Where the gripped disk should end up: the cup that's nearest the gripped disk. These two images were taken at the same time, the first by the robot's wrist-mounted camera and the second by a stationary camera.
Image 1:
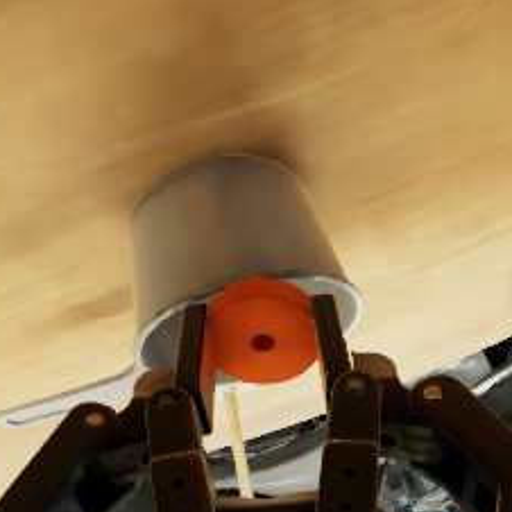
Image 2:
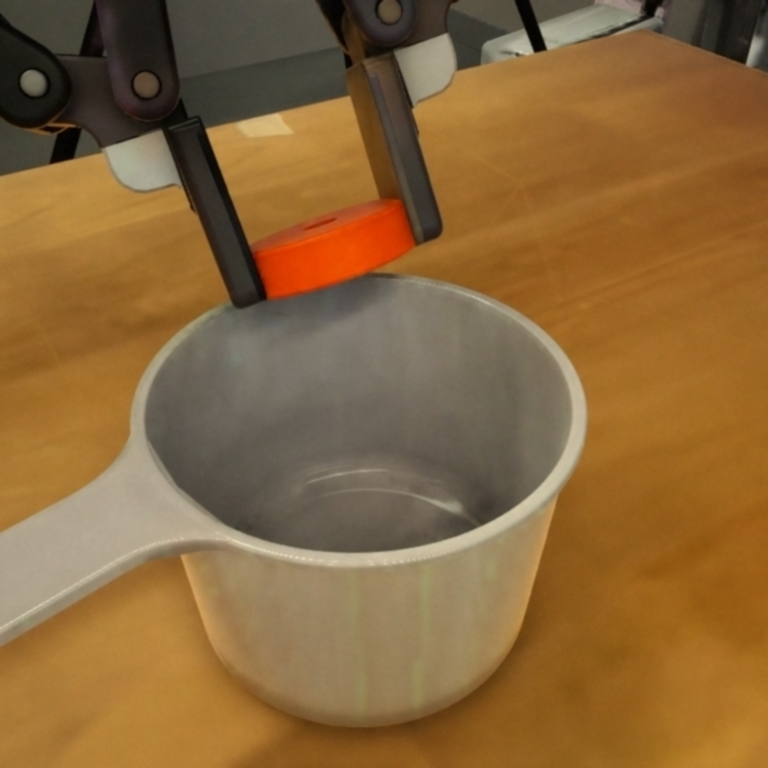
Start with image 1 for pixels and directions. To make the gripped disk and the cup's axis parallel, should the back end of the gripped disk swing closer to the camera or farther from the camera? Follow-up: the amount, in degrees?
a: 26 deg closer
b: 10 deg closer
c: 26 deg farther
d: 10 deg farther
c
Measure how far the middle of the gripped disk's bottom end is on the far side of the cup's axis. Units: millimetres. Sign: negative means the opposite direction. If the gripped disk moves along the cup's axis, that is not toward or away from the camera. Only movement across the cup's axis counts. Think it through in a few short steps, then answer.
Image 1: leading end at (262, 323), cup at (251, 339)
Image 2: leading end at (336, 269), cup at (359, 389)
Let g be the gap along the axis, d the offset away from image 1's camera, and s the offset to the right in image 1
s ≈ 5.3 mm
In image 1 it looks -4.1 mm out along the axis: 0.91 g + 0.41 d - 0.01 s = -4.1
In image 2 it looks 25.6 mm out along the axis: 0.78 g - 0.6 d + 0.2 s = 25.6
Solving: g = 8.8 mm, d = -29.4 mm
Final answer: -29.4
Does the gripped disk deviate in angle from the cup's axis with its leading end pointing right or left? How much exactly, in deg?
right, 10 deg
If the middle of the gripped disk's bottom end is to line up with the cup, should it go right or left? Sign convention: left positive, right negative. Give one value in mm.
5.3
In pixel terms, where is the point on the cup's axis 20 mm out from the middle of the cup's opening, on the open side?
(265, 389)
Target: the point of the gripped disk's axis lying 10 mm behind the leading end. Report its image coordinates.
(263, 344)
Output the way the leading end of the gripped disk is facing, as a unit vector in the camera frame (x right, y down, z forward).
[-0.11, -0.39, 0.92]
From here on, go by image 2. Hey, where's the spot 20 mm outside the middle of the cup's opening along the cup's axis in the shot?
(357, 302)
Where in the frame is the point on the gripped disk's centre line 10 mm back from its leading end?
(321, 224)
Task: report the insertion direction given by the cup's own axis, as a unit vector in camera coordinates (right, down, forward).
[0.00, 0.78, 0.63]
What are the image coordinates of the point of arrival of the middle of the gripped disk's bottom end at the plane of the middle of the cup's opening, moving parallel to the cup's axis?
(337, 304)
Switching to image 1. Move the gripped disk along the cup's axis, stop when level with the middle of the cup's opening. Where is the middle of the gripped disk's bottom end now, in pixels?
(255, 299)
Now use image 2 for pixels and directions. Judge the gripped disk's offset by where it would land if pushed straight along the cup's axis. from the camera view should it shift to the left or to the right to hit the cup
to the right
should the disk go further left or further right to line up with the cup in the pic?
further right
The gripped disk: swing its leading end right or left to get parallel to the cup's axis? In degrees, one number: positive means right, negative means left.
-17
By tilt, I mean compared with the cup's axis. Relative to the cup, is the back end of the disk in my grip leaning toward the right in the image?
No
